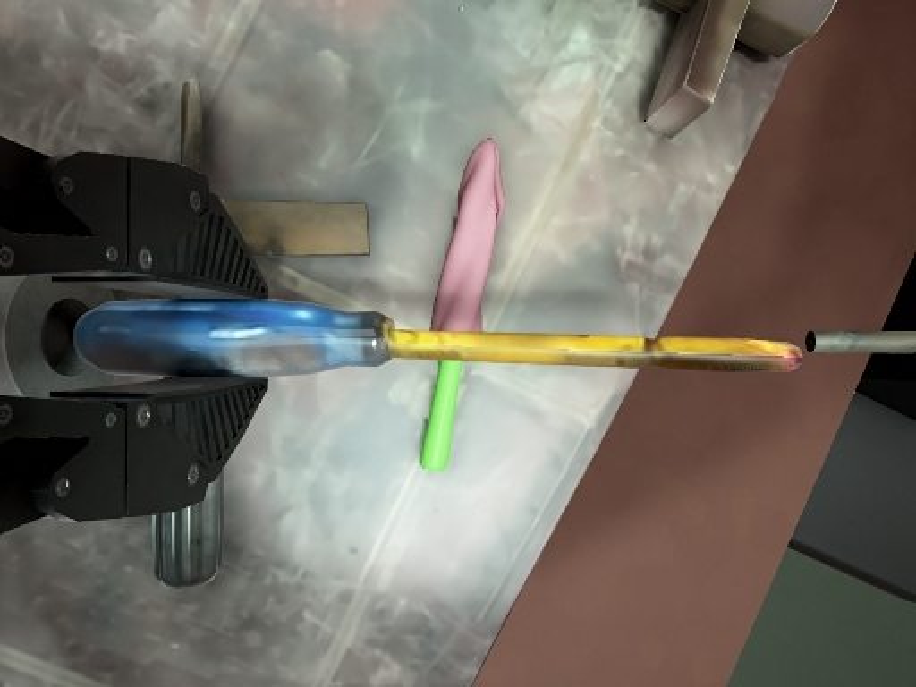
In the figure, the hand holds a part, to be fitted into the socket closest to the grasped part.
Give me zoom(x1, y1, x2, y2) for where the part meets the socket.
zoom(0, 210, 360, 570)
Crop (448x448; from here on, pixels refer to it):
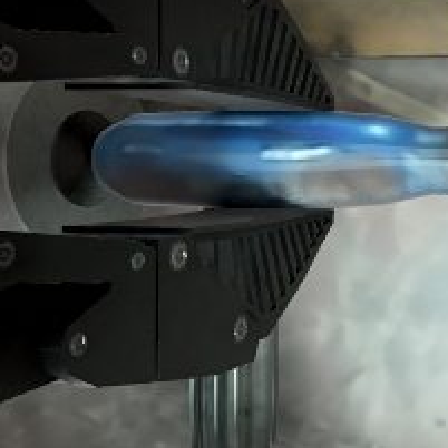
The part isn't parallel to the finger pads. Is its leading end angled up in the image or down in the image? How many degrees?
up, 1°
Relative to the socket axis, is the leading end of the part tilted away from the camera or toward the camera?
toward
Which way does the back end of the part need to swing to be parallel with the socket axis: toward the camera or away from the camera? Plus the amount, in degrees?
toward, 2°
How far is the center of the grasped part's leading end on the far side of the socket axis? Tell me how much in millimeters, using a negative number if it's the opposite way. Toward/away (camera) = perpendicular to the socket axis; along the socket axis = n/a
-4.3
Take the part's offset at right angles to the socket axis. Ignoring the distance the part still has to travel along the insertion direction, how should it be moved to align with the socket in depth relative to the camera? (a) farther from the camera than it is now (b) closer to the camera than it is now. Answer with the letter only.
a
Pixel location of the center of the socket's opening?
(88, 158)
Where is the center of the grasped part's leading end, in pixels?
(108, 158)
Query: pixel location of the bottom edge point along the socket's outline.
(88, 207)
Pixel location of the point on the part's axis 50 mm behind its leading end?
(299, 161)
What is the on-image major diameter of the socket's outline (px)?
98 px
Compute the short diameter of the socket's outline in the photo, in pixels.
72 px
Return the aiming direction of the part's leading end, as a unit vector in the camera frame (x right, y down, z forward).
[-1.00, -0.02, 0.08]
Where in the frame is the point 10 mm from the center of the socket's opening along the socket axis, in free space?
(124, 159)
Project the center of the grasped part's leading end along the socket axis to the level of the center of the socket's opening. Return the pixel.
(76, 158)
